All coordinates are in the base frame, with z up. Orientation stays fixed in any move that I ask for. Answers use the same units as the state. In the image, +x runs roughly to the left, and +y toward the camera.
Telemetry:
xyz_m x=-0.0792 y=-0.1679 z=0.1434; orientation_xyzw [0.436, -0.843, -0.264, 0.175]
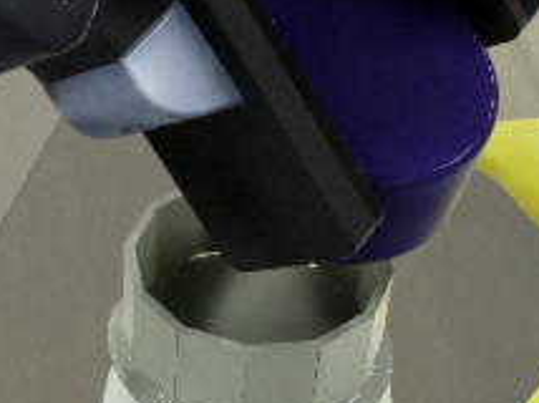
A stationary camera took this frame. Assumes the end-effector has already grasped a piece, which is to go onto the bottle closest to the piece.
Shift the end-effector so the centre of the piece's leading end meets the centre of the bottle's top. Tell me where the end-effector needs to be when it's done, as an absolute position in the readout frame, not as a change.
x=-0.0716 y=-0.1548 z=0.1347
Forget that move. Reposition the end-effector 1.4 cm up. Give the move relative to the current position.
x=0.0000 y=0.0000 z=0.0140
